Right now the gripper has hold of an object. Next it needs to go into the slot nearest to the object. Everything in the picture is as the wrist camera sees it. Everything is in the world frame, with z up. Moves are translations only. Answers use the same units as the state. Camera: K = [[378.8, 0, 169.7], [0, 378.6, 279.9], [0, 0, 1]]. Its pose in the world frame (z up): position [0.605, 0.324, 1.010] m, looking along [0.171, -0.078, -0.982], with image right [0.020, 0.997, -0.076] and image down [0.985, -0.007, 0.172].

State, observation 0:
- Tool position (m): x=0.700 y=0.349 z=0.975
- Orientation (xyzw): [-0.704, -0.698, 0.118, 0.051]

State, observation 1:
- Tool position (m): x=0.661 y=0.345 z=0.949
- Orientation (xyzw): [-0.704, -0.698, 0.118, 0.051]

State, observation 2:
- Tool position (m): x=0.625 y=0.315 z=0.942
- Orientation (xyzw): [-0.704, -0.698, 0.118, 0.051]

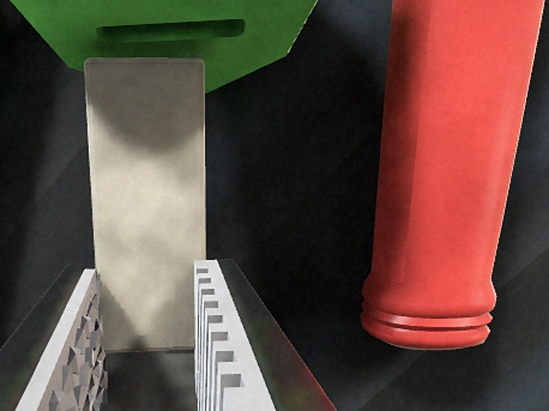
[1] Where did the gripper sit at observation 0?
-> x=0.700 y=0.349 z=0.975
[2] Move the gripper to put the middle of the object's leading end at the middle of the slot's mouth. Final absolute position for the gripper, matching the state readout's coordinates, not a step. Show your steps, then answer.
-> Now at x=0.625 y=0.315 z=0.942
Move by x=-0.002 y=0.004 z=0.003
x: 0.625 - 0.002 = 0.623
y: 0.315 + 0.004 = 0.319
z: 0.942 + 0.003 = 0.945
So: x=0.623 y=0.319 z=0.945
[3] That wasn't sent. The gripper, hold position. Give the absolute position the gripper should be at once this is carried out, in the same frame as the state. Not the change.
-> x=0.625 y=0.315 z=0.942
